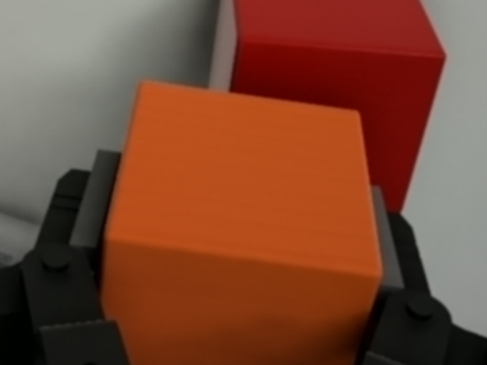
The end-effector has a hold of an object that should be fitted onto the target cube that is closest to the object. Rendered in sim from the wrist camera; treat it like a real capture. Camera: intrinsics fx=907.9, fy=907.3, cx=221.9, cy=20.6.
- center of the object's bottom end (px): (233,178)
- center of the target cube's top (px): (325,132)
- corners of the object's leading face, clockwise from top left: (138,77), (360,108), (317,268), (120,241)
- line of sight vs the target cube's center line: 38°
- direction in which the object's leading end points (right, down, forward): [0.05, -0.50, 0.87]
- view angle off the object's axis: 40°
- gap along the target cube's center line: 1.01 cm
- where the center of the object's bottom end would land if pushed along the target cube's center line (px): (231,151)
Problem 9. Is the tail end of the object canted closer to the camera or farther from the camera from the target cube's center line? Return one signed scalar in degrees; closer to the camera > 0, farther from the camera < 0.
+1
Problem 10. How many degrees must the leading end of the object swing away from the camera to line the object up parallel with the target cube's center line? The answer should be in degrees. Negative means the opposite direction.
-1
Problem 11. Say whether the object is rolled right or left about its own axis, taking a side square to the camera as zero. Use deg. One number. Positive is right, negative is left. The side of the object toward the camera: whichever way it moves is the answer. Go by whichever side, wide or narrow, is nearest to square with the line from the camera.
+6
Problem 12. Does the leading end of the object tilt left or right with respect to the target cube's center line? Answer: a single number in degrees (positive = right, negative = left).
+5
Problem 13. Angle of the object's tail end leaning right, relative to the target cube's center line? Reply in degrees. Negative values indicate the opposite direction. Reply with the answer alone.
-5
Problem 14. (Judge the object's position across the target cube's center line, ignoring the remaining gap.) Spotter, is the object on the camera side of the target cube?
No
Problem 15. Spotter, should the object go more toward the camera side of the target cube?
Yes
